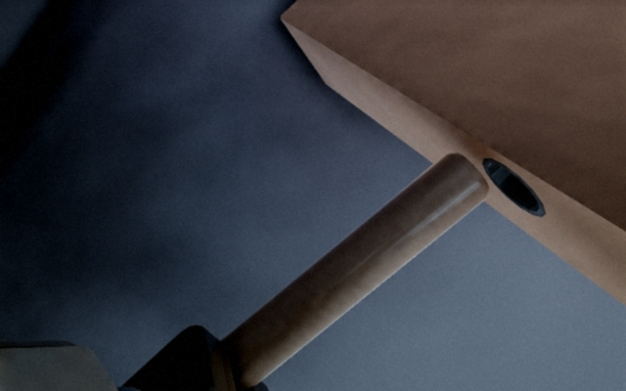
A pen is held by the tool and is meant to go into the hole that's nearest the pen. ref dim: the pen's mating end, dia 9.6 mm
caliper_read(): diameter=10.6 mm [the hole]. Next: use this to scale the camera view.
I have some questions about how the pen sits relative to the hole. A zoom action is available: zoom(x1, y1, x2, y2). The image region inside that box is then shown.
zoom(306, 40, 626, 360)
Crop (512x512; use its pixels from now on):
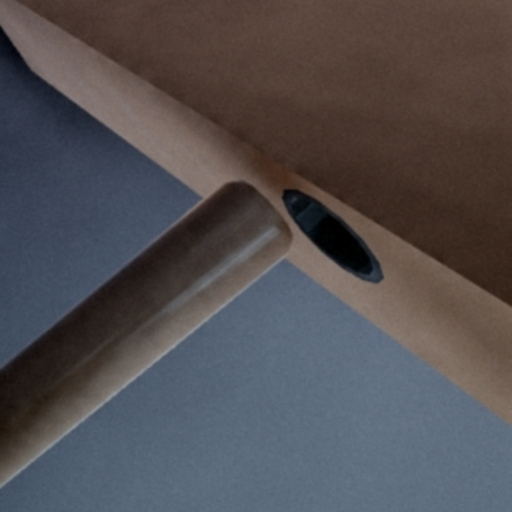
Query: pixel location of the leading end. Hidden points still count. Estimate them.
(265, 210)
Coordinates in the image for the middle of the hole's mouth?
(330, 236)
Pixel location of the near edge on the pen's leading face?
(271, 201)
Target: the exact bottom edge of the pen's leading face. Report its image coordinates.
(298, 246)
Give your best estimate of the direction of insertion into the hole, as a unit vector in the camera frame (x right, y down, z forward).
[0.74, -0.67, -0.02]
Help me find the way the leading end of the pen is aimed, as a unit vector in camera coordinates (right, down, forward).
[0.76, -0.64, -0.07]
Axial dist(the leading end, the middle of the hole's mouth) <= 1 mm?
No
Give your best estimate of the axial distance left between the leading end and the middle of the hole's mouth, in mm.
3.2 mm
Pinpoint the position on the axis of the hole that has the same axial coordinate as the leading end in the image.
(306, 257)
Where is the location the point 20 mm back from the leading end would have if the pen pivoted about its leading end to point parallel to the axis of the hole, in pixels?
(117, 343)
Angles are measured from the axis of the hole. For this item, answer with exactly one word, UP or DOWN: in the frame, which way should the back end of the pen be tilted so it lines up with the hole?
DOWN
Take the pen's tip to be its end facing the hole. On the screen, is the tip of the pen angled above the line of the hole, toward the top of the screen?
No
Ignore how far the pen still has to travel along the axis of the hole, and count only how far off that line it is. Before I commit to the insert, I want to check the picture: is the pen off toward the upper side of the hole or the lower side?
It's off toward the upper side in the picture.
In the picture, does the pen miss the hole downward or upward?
It misses upward in the picture.
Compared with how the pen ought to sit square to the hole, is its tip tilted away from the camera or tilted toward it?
Toward it
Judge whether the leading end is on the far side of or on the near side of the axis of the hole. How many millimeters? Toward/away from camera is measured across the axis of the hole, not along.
Near side, 2.0 mm
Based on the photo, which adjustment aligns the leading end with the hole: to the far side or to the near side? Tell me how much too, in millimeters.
Far side, 2.0 mm
